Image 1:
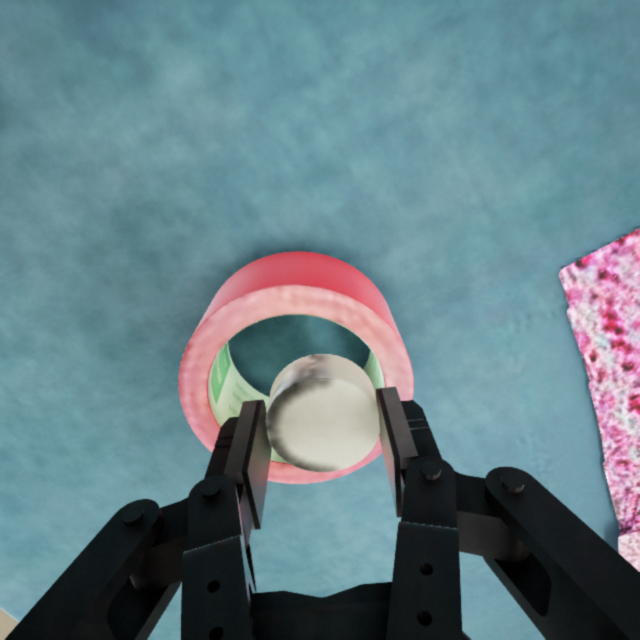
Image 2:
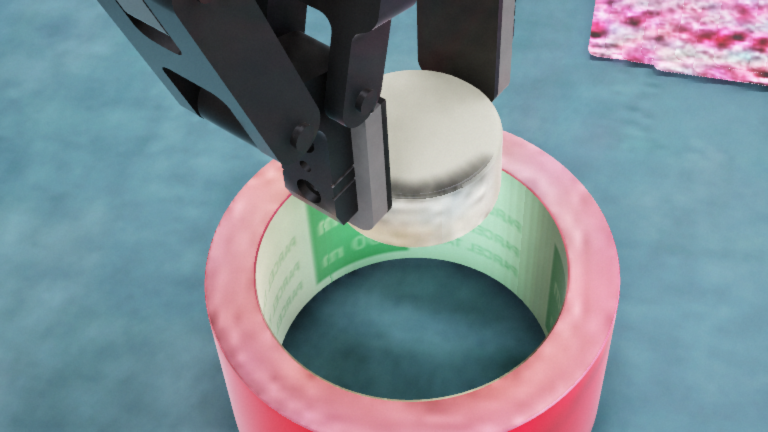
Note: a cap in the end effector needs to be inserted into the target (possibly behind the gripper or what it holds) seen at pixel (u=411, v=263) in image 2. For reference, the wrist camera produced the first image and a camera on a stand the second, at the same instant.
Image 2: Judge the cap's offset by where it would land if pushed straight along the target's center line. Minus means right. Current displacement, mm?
-1.6 mm
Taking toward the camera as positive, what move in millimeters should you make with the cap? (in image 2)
13.2 mm
